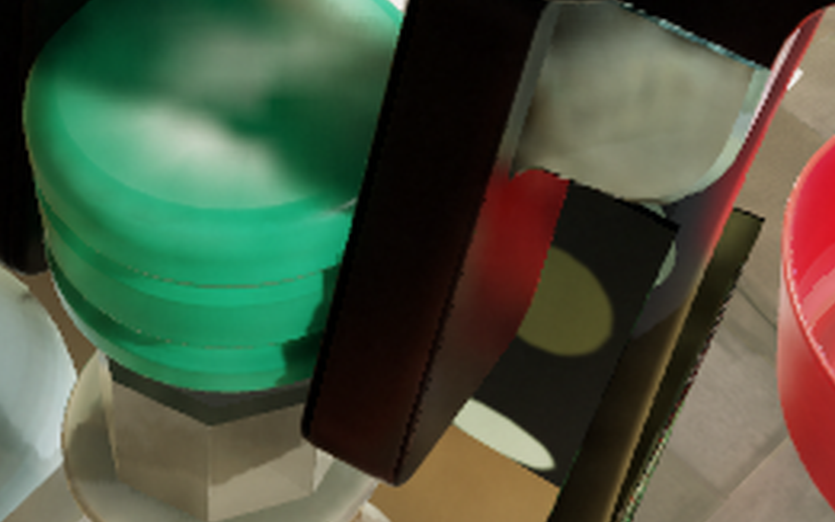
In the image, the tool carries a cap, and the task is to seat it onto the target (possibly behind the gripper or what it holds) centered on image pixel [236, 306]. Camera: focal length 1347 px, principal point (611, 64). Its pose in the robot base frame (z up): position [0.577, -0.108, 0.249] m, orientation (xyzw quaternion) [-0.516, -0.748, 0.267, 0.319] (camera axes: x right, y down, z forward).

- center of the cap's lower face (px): (244, 235)
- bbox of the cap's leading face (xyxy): [50, 101, 425, 395]
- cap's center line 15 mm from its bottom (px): (241, 91)
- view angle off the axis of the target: 37°
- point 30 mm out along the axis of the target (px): (246, 1)
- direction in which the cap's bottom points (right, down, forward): [-0.17, 0.69, 0.70]
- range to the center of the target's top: 10.6 cm
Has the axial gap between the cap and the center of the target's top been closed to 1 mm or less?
no
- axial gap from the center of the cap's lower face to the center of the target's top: 8.5 mm
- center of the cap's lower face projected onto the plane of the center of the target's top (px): (242, 308)
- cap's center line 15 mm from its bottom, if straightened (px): (250, 81)
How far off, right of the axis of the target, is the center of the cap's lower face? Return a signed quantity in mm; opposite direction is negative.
+0.4
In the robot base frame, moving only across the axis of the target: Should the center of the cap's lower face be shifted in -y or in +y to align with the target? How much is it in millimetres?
-y, 0.5 mm
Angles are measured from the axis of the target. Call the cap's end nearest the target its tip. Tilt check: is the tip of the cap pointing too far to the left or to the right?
right
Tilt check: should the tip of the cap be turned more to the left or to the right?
left
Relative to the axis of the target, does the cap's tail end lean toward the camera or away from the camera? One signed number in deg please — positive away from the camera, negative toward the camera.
-3
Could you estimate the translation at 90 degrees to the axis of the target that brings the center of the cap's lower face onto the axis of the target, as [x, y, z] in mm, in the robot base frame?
[0.0, -0.5, 0.0]
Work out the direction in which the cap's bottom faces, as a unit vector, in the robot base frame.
[-0.07, 0.01, -1.00]
